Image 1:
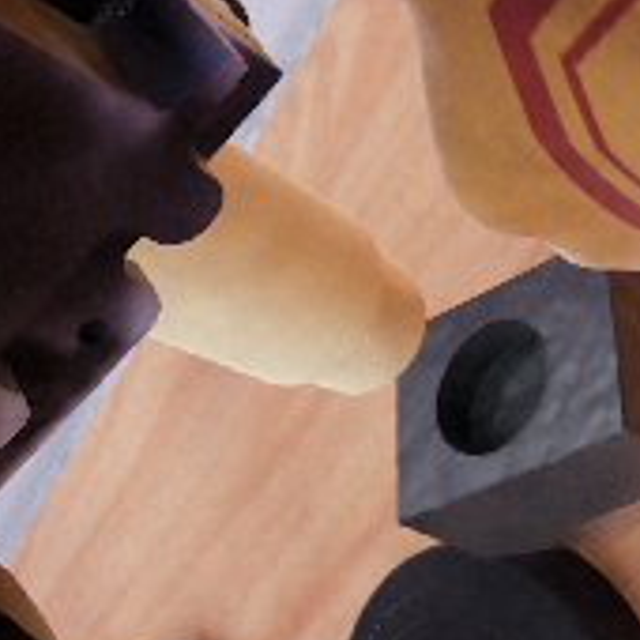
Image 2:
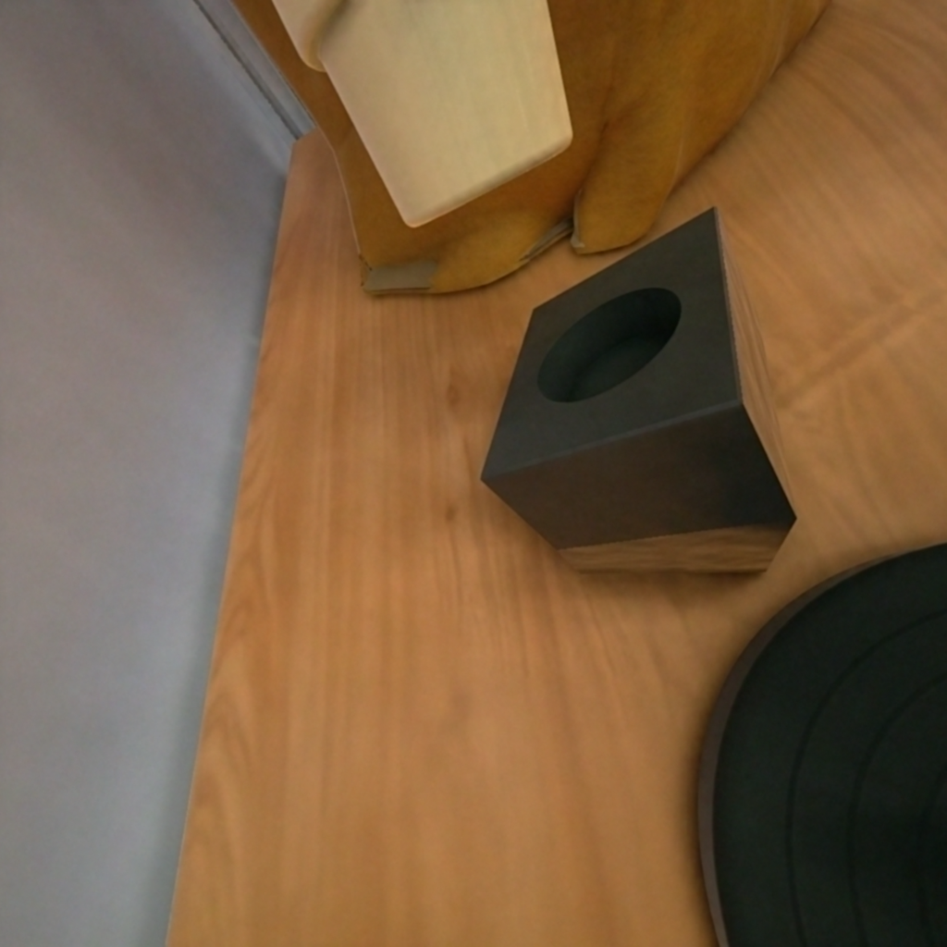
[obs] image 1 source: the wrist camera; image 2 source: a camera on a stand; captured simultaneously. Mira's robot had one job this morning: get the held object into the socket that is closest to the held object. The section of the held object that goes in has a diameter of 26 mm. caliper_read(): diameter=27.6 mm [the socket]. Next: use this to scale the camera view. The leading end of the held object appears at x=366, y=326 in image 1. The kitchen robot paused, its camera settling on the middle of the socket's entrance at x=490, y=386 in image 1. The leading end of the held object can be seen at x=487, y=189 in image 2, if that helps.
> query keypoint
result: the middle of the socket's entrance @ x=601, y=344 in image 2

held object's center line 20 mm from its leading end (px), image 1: x=306, y=296
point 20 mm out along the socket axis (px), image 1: x=420, y=350
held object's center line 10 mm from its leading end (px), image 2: x=457, y=105
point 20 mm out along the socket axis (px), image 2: x=540, y=250
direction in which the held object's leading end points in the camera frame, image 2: [0.40, 0.76, 0.51]
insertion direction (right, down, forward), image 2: [0.63, 0.58, 0.52]
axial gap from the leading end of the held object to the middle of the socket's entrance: 32 mm
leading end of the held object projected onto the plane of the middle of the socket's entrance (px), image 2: x=596, y=352
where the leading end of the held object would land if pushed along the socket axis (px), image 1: x=482, y=386
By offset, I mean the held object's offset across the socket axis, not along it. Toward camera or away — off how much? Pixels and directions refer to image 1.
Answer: 2 mm away from the camera.
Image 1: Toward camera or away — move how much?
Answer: 2 mm toward the camera.
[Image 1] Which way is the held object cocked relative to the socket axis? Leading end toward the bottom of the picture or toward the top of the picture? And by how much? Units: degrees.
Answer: 1° up
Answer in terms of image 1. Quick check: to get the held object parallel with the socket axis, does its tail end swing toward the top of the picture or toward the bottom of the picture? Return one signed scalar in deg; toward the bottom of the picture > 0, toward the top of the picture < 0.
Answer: -1
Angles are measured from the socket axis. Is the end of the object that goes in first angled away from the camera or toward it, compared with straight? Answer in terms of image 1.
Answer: away
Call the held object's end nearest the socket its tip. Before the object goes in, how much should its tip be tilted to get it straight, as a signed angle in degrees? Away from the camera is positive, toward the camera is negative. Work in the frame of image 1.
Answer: -17°
